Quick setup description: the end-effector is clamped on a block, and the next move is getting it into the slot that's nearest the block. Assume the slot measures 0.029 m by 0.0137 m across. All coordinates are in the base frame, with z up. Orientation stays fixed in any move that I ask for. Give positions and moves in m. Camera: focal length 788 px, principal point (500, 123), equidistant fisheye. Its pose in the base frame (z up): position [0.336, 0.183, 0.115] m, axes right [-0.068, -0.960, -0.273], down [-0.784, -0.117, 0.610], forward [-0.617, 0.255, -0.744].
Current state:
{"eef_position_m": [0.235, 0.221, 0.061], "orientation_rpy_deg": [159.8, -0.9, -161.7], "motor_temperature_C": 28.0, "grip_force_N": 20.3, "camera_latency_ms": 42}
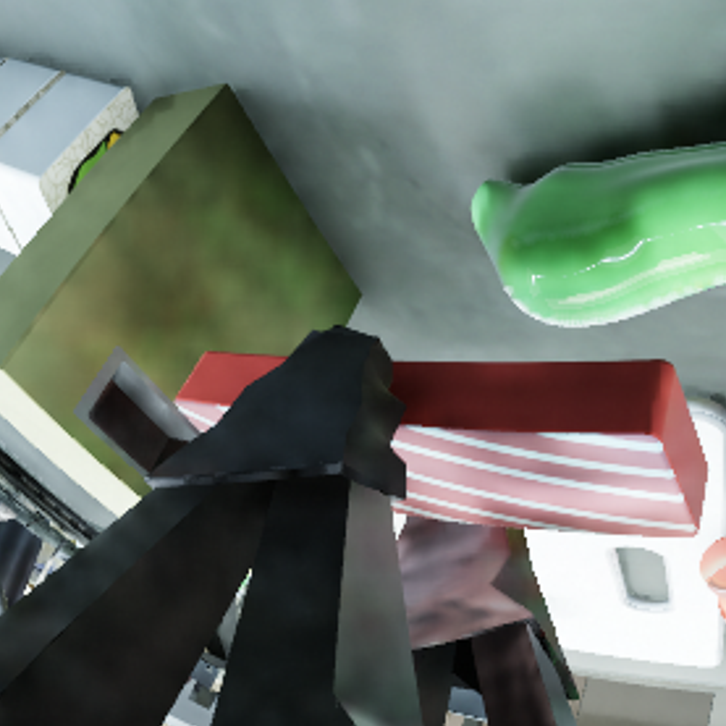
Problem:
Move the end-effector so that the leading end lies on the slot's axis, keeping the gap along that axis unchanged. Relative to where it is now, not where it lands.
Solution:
[-0.007, -0.002, 0.002]
